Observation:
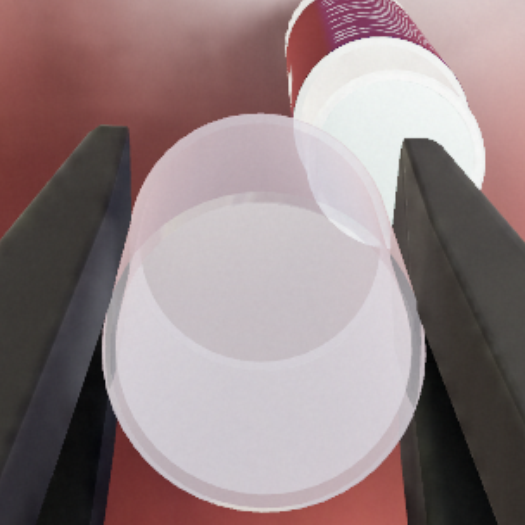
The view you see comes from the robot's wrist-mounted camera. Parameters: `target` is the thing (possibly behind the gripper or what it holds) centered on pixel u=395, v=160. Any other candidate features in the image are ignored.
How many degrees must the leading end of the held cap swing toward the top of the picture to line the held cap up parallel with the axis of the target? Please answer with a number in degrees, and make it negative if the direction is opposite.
-2

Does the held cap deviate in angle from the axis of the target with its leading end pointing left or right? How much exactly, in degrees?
1 degree left

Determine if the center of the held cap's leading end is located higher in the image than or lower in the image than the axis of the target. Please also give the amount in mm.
1.6 mm higher

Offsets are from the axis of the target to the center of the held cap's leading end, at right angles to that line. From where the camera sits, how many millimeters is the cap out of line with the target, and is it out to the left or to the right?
16.7 mm, to the left

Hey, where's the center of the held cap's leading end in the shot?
(259, 242)

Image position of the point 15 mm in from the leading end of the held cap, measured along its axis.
(261, 305)

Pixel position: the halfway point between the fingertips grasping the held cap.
(262, 184)

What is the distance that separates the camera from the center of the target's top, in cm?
17.1 cm

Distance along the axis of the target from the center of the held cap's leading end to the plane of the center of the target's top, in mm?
38.6 mm

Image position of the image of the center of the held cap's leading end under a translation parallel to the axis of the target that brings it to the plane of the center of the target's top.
(261, 145)
